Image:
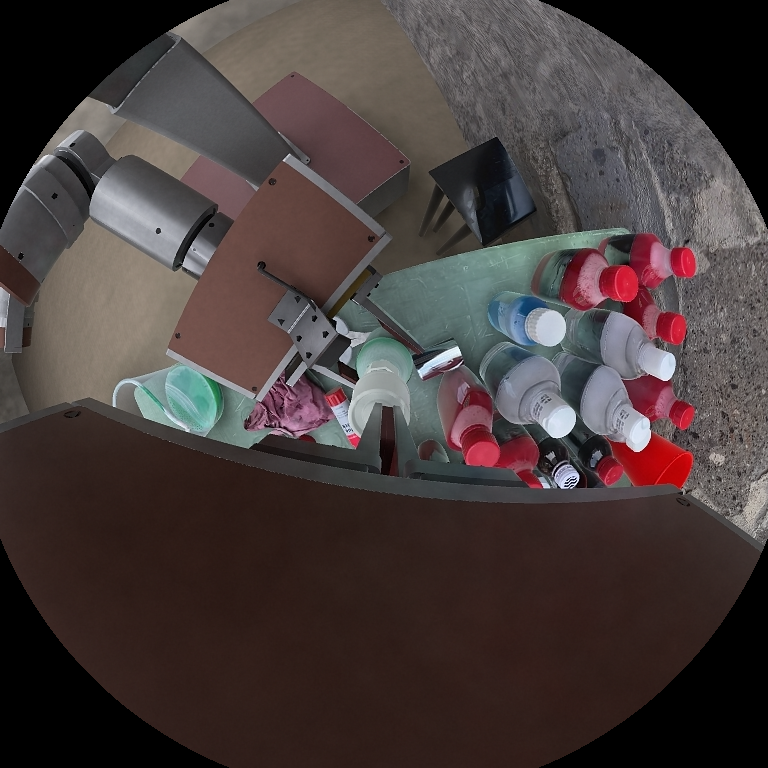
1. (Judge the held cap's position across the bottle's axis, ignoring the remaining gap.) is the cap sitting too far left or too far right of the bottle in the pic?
too far right
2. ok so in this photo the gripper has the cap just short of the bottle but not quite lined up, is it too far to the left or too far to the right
too far to the right
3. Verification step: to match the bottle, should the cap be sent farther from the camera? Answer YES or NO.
YES
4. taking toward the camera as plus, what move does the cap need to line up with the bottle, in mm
-4.1 mm
